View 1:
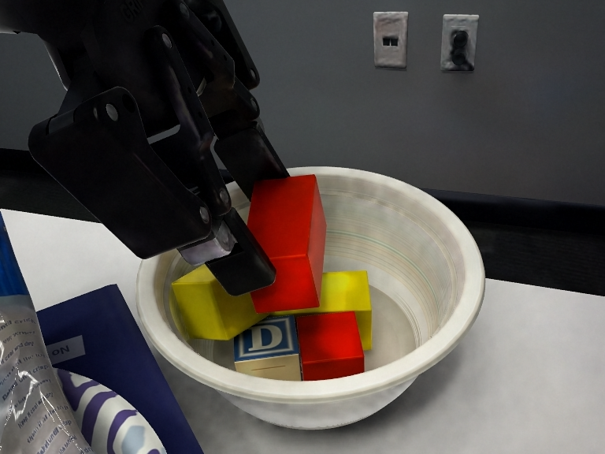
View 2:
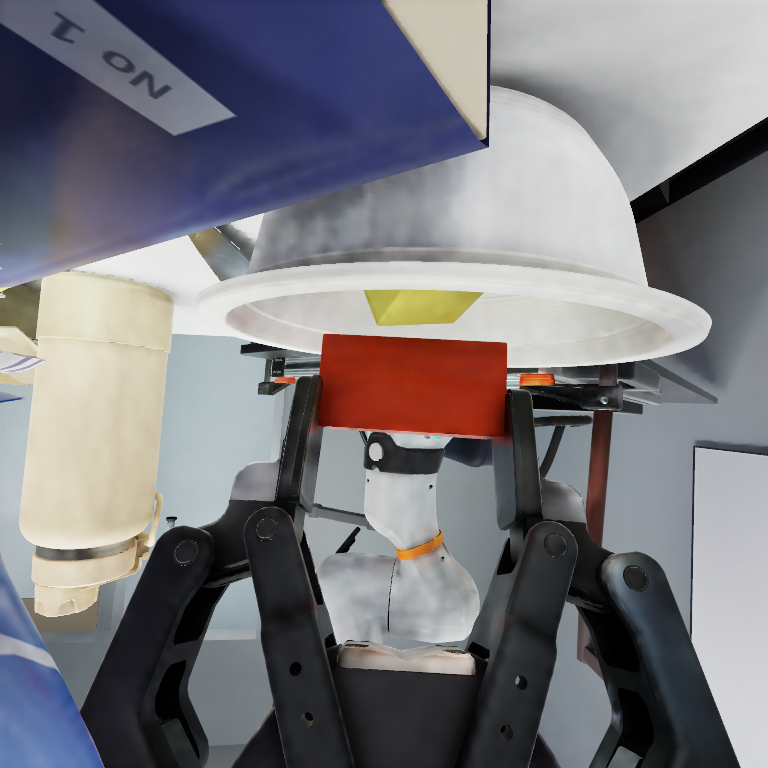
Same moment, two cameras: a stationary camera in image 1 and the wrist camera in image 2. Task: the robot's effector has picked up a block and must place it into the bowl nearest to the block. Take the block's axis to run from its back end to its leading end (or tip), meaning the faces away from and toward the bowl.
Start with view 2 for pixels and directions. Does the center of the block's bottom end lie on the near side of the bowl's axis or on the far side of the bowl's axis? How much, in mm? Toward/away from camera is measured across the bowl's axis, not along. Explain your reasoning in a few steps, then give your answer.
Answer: View 2: leading end at [413, 346], bowl at [433, 342]
View 1: leading end at [293, 266], bowl at [308, 260]
Let g be the gap along the axis, d the offset away from view 2's camera, and s the offset to the right in view 2
s ≈ -6.8 mm
In view 2 it looks 1.7 mm out along the axis: 0.99 g + 0.15 d = 1.7
In view 1 it looks -6.8 mm across the axis (right is positive): 1.0 d + 0.06 s = -6.8
Solving: g = 2.7 mm, d = -6.4 mm
Answer: Near side, 6.4 mm
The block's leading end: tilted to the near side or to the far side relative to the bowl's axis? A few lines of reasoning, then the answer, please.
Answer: If it were straight, the block would be seen about 82° from end-on
It's seen about 76° from end-on
Its back end leans 82 - 76 = 6° to the near side, so its leading end points to the far side
Answer: Far side
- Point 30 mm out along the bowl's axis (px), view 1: [304, 208]
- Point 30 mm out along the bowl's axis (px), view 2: [428, 426]
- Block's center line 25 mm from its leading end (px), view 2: [409, 419]
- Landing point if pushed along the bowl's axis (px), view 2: [413, 338]
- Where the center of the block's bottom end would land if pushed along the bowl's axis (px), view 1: [294, 271]
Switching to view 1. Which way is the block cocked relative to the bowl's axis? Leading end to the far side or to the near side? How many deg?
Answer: Near side, 1°
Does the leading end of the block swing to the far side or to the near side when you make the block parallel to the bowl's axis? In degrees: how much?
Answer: Far side, 1°
